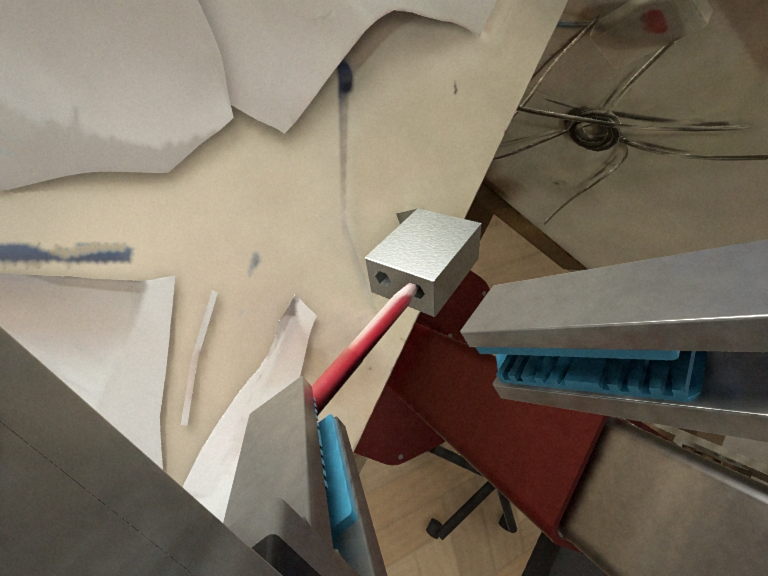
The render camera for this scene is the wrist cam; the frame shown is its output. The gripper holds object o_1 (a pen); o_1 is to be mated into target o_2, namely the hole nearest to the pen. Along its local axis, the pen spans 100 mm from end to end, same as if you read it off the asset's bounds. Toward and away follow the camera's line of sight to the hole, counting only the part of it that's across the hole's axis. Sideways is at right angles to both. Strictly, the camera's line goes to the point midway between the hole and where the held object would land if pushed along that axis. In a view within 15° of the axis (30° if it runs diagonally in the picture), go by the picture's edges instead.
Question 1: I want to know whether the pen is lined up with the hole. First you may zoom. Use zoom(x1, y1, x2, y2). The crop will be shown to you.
zoom(370, 230, 470, 330)
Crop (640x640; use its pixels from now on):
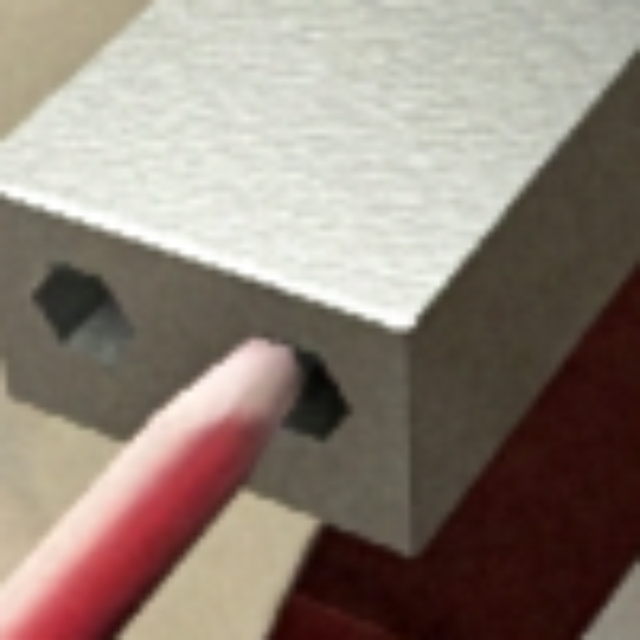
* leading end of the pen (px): [291, 347]
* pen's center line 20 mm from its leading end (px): [152, 508]
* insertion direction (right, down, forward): [0.56, -0.60, 0.57]
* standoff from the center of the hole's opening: 2 mm
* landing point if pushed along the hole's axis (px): [305, 331]
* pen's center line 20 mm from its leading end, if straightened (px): [151, 509]
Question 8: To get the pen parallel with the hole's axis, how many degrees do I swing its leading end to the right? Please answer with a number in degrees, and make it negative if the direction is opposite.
0
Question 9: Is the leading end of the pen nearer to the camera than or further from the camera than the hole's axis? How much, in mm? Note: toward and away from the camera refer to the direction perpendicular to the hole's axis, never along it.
7 mm nearer
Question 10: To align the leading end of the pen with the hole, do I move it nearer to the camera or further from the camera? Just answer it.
further
